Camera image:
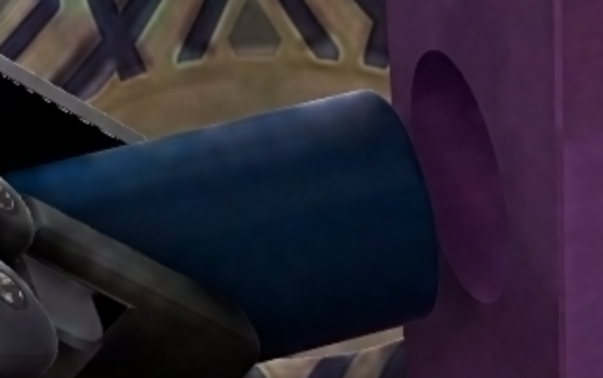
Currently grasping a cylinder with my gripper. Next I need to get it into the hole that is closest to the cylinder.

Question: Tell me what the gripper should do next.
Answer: Shift the cylinder 1.5 mm up in the image and 4.5 mm closer to the camera. Then push it straight in.
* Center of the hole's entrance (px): (458, 176)
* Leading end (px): (398, 203)
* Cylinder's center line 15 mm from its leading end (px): (282, 232)
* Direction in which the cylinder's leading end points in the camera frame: [0.95, -0.22, 0.23]
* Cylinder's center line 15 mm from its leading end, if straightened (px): (282, 230)
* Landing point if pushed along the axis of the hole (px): (450, 191)
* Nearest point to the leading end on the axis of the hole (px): (405, 189)
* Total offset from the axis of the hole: 4.7 mm
